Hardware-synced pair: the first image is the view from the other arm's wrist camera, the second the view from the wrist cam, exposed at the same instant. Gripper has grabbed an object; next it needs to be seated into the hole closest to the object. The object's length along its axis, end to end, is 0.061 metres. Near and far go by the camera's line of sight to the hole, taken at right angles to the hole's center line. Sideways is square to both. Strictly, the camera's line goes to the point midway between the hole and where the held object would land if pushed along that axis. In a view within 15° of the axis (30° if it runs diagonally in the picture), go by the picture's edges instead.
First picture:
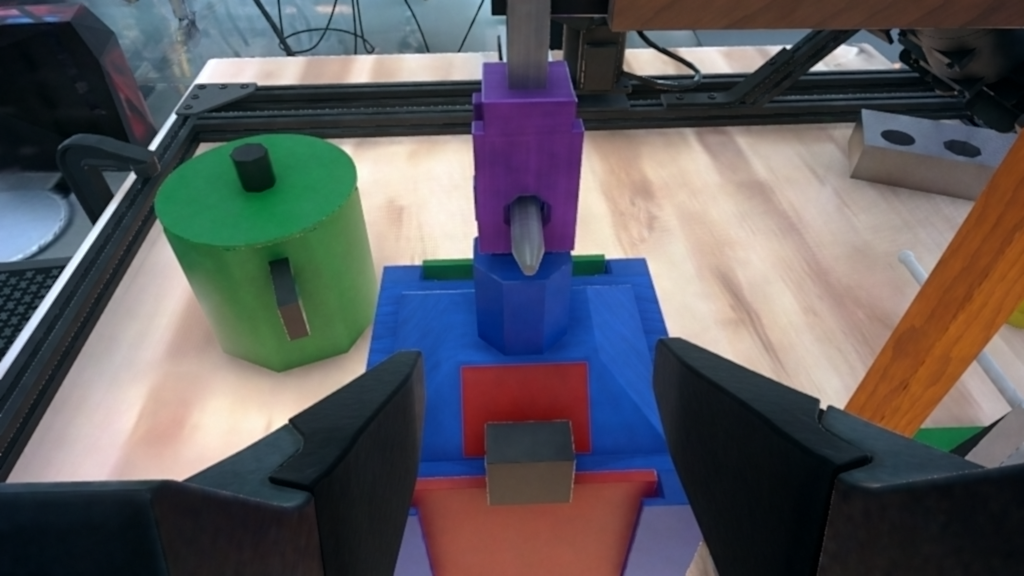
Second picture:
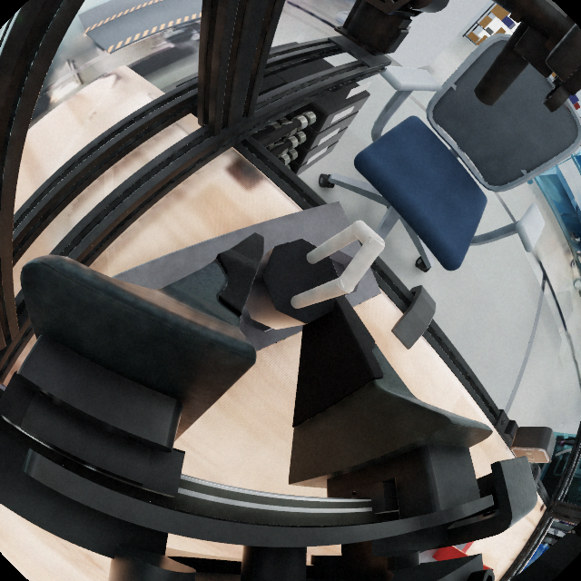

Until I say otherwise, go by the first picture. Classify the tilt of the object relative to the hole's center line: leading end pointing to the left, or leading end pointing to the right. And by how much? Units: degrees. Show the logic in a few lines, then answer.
Leading end at [981, 110]
10 mm back along its center line: [990, 98]
If it were straight, that would be at [988, 97]
The difference has a component of 2.5 px to the right
At about 1.54 px/mm, that's 2.5 / 1.54 = 1.6 mm
Its rear end leans asin(1.6 / 10) = 9° that way, so its leading end points to the left
Final answer: left, 9°
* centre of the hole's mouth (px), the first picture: [962, 148]
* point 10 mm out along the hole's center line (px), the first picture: [968, 137]
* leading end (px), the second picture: [274, 294]
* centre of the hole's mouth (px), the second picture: [264, 303]
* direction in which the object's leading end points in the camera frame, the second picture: [-0.42, 0.20, 0.89]
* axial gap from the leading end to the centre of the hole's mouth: 33.1 mm
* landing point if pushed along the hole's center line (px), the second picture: [261, 305]
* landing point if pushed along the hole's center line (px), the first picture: [959, 147]
